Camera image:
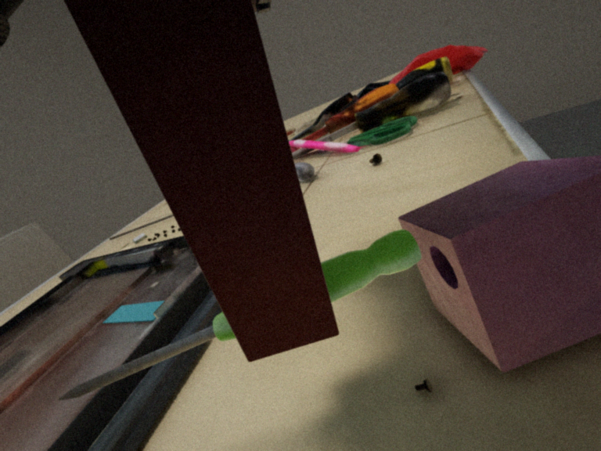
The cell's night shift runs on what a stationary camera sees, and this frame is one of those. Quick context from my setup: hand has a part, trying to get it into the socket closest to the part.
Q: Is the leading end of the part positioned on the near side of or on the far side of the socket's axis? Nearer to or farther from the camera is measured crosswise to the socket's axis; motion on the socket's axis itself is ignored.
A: Near side
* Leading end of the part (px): (413, 244)
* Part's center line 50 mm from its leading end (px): (238, 321)
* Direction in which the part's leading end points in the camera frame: [0.91, -0.41, -0.06]
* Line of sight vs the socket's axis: 73°
